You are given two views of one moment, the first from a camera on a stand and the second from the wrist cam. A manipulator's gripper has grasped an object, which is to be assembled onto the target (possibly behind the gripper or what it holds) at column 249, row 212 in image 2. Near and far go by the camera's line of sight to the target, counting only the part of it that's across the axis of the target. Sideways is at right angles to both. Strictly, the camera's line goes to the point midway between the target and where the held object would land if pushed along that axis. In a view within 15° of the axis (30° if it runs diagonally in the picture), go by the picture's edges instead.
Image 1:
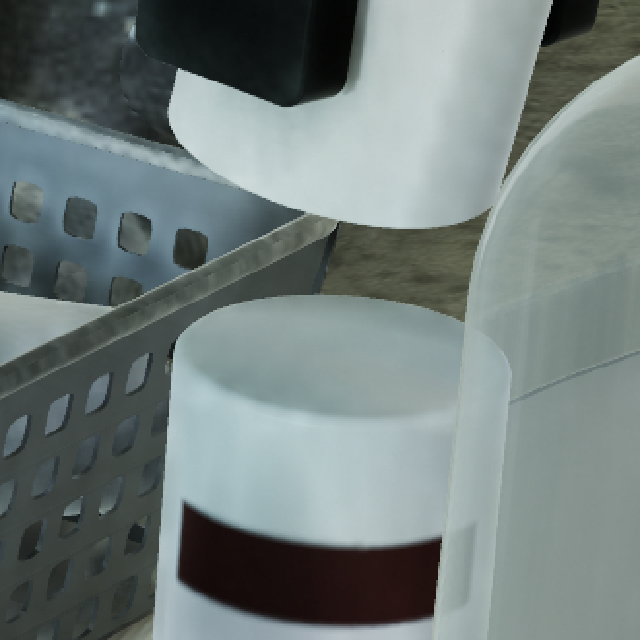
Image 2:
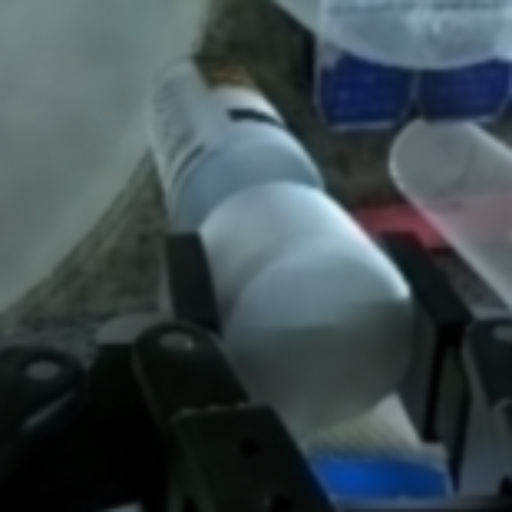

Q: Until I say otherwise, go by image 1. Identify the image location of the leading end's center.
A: [334, 150]
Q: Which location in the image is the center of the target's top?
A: [345, 352]
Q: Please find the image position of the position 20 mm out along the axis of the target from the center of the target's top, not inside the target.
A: [360, 165]
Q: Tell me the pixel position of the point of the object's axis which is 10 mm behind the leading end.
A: [358, 59]
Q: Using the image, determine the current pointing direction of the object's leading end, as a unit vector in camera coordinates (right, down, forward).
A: [-0.22, 0.88, 0.43]
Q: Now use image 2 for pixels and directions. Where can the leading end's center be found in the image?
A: [274, 264]
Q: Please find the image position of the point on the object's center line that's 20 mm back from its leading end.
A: [292, 297]
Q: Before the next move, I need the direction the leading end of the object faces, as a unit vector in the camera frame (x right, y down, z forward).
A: [-0.02, -0.23, 0.97]
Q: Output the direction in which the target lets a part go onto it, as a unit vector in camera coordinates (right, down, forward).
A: [-0.08, -0.38, 0.92]
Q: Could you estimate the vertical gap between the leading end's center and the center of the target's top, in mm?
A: 21.3
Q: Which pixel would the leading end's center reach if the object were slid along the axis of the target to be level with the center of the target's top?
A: [254, 222]
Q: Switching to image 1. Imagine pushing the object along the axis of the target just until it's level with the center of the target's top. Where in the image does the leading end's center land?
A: [318, 348]
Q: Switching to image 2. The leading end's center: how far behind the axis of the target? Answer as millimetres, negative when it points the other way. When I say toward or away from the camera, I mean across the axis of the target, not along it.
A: 2.8
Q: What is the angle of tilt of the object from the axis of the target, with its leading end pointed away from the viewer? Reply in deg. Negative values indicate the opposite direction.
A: 9.8
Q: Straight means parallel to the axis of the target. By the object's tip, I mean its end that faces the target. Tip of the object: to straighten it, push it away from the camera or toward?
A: Toward
